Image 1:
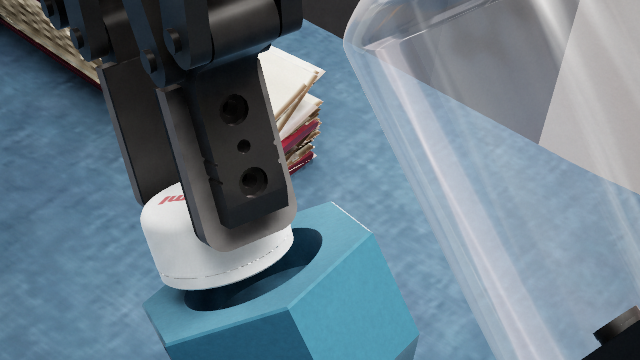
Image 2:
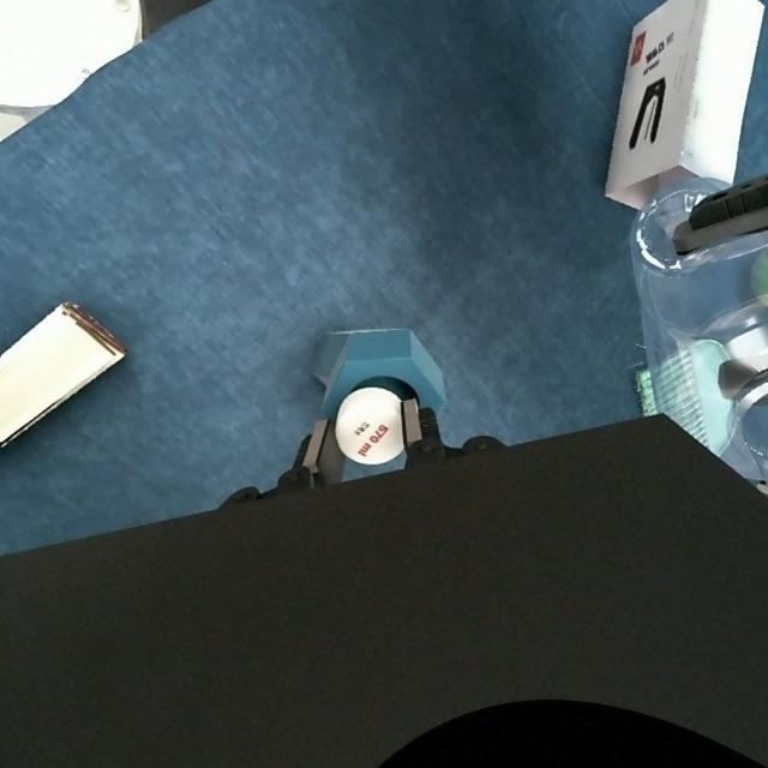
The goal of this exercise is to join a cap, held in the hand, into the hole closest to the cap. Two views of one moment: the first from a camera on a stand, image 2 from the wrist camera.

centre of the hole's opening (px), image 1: [252, 268]
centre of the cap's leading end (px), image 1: [227, 258]
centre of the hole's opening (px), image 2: [383, 406]
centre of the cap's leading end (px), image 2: [372, 417]
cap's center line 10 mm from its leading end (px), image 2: [372, 428]
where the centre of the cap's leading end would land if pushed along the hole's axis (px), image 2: [373, 413]
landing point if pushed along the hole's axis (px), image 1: [233, 269]
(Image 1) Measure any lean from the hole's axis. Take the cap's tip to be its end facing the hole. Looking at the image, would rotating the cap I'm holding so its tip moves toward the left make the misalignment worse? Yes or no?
Yes
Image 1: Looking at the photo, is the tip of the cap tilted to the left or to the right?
To the left.
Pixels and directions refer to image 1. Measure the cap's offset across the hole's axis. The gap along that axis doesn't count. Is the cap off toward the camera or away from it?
away
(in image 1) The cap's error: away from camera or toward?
Away from the camera.
